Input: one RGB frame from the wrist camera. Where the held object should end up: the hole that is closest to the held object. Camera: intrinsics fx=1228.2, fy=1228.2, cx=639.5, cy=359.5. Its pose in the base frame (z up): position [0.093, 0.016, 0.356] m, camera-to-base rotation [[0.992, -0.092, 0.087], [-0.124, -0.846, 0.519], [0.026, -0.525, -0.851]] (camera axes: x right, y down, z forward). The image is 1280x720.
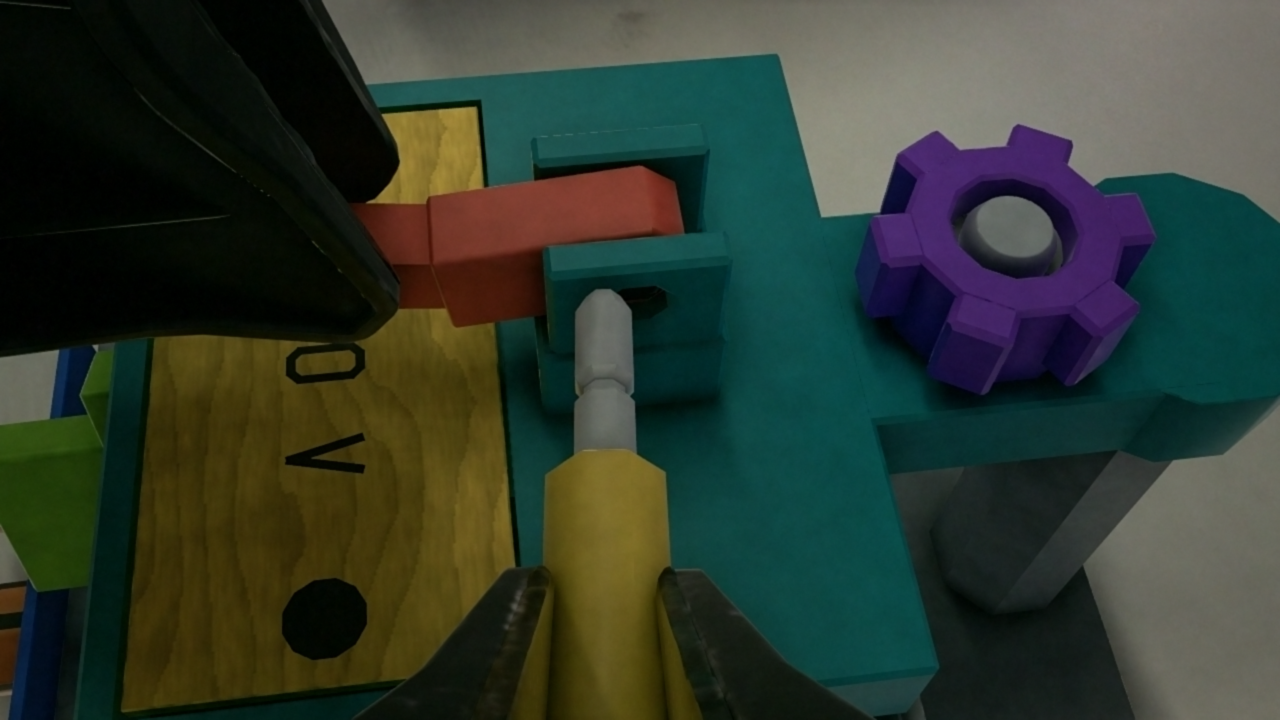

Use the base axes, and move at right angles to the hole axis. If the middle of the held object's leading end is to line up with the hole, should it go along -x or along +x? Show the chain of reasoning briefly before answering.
Move right ≈ 5.2 mm, along [1.00, -0.01, 0.09]
Move farther from the camera ≈ 9.2 mm, along [0.09, 0.00, -1.00]
x: 5.2 × 1.0 + 9.2 × 0.09 = 6.0 mm
So: +x

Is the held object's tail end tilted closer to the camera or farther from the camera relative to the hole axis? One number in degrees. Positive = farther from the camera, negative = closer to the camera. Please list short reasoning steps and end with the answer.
If it were straight, the held object would be seen about 56° from end-on
It's seen about 43° from end-on
Its tail end leans 56 - 43 = 13° closer to the camera, so its leading end points farther from the camera
So: -13

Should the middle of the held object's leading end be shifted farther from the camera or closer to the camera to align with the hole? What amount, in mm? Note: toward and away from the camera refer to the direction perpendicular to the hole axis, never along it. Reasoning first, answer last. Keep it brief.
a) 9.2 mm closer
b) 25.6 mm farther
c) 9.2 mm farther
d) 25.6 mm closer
Leading end at (603, 300), hole at (639, 309)
Gap along the axis ≈ 3.7 mm
Pushed straight in, it lands at (600, 280)
Its miss has a component of 34.4 px closer to the camera
Scale that way ≈ 3.72 px/mm
Offset = 34.4 / 3.72 = 9.2 mm
So: c

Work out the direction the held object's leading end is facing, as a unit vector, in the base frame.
[0.10, 0.97, -0.21]

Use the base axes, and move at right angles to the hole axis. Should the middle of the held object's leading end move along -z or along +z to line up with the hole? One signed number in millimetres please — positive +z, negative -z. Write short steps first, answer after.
Move right ≈ 5.2 mm, along [1.00, -0.01, 0.09]
Move farther from the camera ≈ 9.2 mm, along [0.09, 0.00, -1.00]
z: 5.2 × 0.09 + 9.2 × -1.0 = -8.7 mm
So: -8.7

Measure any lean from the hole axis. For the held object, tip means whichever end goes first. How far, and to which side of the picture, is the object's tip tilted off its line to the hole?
4° to the right

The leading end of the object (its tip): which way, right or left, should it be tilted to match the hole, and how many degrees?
Left, 4°

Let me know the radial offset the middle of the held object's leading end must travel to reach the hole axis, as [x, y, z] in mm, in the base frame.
[5.9, 0.0, -8.8]

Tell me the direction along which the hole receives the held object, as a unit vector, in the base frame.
[0.01, 1.00, 0.01]
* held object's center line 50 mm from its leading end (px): (607, 591)
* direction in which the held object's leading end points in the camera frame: [-0.03, -0.72, 0.69]
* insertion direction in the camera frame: [-0.11, -0.85, 0.52]
